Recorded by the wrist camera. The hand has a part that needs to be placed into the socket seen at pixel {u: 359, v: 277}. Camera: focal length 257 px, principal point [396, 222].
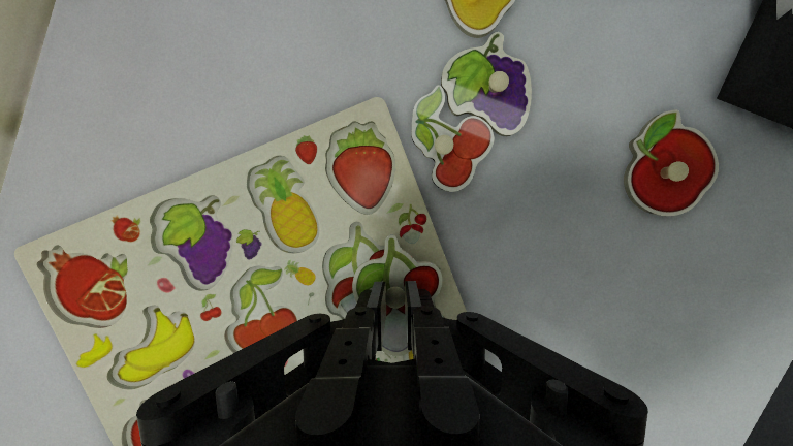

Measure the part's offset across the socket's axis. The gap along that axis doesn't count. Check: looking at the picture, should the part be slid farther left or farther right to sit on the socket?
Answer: Farther left
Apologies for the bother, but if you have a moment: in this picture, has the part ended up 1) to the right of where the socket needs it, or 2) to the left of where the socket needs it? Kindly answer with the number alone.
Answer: 1
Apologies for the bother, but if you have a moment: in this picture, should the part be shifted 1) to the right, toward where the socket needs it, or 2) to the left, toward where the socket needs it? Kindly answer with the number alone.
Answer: 2
